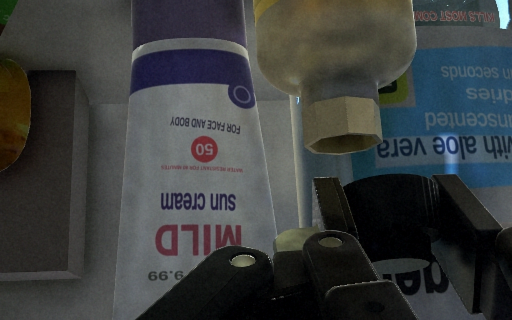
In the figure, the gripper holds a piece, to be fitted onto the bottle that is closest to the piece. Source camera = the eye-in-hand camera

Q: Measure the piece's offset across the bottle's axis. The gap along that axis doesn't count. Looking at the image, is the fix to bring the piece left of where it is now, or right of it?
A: The fix is to bring it left.
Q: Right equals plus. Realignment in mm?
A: -10.0 mm
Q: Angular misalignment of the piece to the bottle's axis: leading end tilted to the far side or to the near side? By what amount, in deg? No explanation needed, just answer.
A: Far side, 8°
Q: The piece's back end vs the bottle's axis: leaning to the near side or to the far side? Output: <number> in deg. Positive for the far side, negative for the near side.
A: -8
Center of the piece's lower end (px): x=385, y=191
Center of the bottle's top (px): x=343, y=144
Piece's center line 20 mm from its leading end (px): x=394, y=264
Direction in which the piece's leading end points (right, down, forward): [-0.04, -0.92, 0.40]
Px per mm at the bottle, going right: 3.6
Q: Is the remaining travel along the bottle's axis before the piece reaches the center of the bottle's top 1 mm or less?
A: No
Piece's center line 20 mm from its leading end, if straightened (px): x=393, y=266
